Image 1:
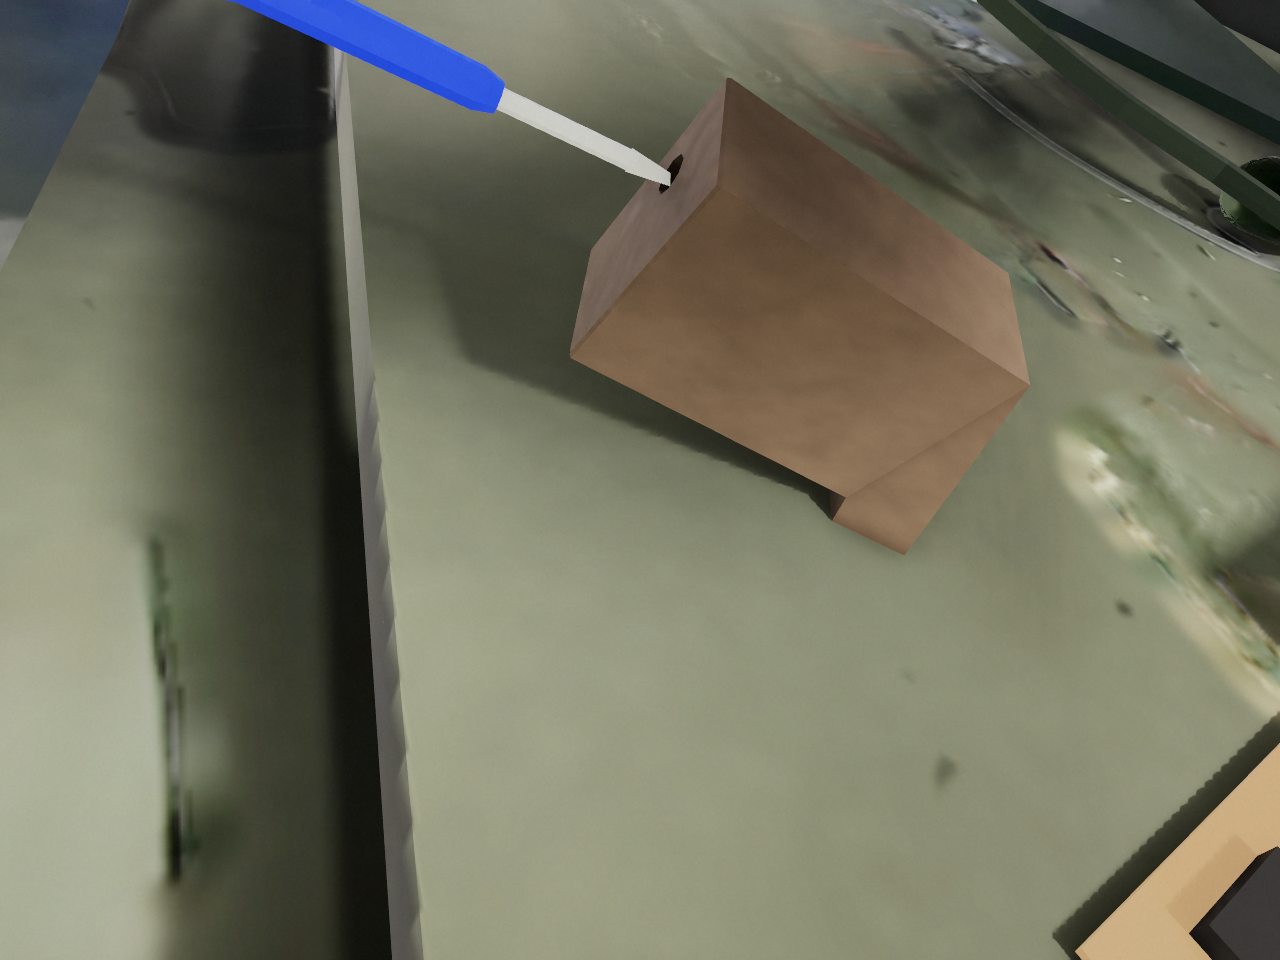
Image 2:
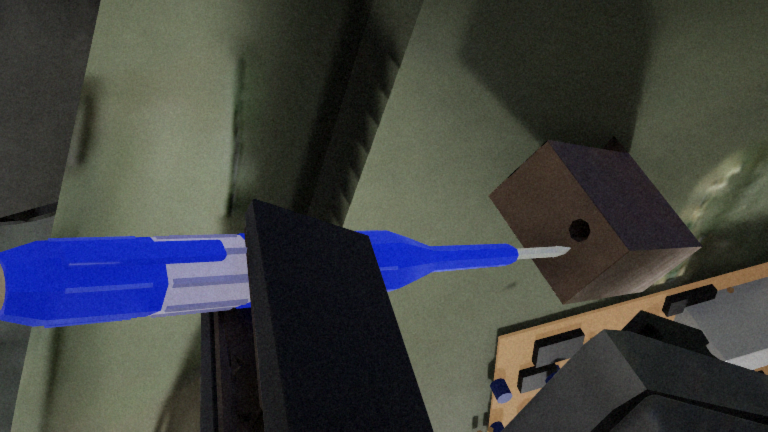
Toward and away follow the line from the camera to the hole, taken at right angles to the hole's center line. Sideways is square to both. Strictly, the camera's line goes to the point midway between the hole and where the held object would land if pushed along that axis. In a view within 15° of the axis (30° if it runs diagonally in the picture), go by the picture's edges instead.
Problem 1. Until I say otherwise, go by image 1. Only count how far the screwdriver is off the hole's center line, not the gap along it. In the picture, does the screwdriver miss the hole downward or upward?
It misses downward in the picture.
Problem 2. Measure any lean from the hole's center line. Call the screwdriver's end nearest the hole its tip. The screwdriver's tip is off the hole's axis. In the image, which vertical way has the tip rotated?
Up
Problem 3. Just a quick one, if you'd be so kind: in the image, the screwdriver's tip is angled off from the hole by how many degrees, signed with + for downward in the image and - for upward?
-6°
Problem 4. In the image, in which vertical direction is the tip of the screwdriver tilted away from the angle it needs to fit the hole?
Up
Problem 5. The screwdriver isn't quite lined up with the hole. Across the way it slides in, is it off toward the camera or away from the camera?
toward
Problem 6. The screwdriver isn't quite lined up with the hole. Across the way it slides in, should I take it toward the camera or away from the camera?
away
